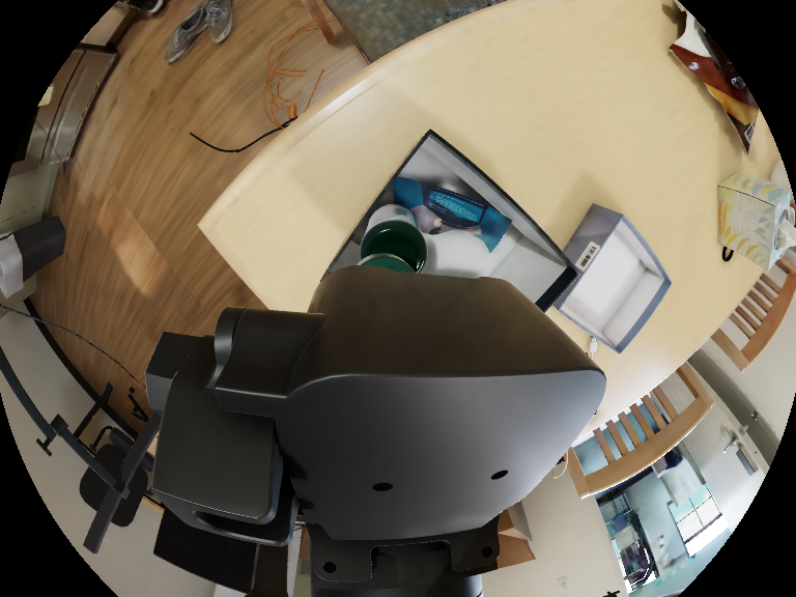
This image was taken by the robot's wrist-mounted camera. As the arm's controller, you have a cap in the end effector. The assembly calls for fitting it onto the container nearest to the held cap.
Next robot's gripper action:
Tilt the cap's rear end 6° left and 12° farther from the camera, pivoting on its leading end. Move the cap 0.7 cm right and 0.4 cm closer to the camera. Then push it straight on.
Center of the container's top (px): (393, 266)
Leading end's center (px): (382, 285)
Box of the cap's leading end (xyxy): [348, 252, 414, 316]
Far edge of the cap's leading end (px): (381, 316)
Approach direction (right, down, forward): [-0.01, -0.47, 0.88]
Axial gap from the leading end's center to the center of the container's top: 2.0 cm
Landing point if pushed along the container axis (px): (383, 272)
